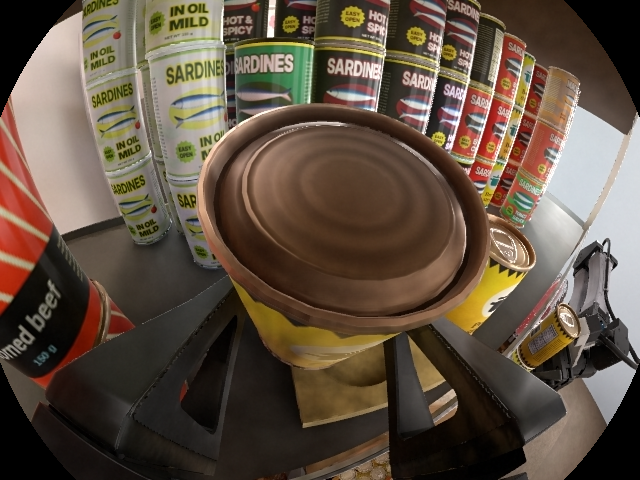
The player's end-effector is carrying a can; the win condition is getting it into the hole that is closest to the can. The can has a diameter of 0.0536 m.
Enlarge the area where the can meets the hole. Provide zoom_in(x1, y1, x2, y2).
zoom_in(60, 70, 440, 450)
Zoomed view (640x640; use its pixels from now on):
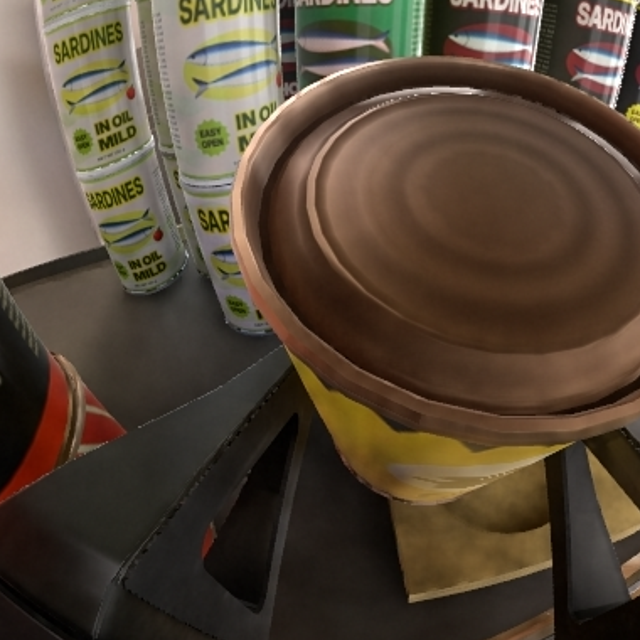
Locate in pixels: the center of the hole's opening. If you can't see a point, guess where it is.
(505, 453)
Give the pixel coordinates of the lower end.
(423, 412)
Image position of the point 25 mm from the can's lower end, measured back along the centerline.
(433, 382)
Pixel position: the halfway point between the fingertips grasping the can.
(435, 363)
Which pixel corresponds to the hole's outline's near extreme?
(487, 531)
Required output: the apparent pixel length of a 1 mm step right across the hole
3.0
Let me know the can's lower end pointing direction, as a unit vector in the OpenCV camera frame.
[-0.13, 0.56, 0.82]
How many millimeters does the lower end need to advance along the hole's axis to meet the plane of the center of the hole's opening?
17.7 mm
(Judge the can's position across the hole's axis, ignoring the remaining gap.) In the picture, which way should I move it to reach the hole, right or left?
right
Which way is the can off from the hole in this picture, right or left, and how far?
Left, 27.4 mm
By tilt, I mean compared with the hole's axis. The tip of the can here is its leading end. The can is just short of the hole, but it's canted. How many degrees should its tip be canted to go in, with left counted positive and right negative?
-7°
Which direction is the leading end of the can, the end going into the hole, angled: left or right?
left
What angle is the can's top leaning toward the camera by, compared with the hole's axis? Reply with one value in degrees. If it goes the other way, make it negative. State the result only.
13
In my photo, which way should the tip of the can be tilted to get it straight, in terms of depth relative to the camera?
Toward the camera
